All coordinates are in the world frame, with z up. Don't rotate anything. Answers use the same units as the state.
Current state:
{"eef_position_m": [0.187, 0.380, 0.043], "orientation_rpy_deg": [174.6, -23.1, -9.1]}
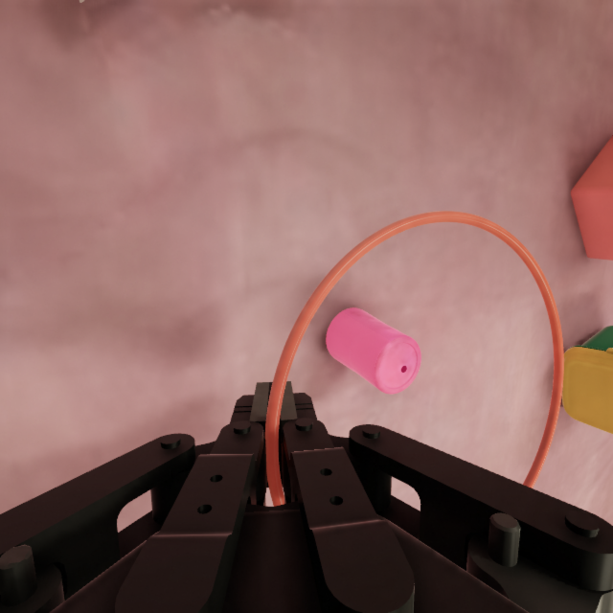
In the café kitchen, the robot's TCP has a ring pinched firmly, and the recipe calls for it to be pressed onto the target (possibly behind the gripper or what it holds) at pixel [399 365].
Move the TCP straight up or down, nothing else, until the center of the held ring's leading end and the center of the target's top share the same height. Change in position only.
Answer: [0.000, 0.000, -0.029]
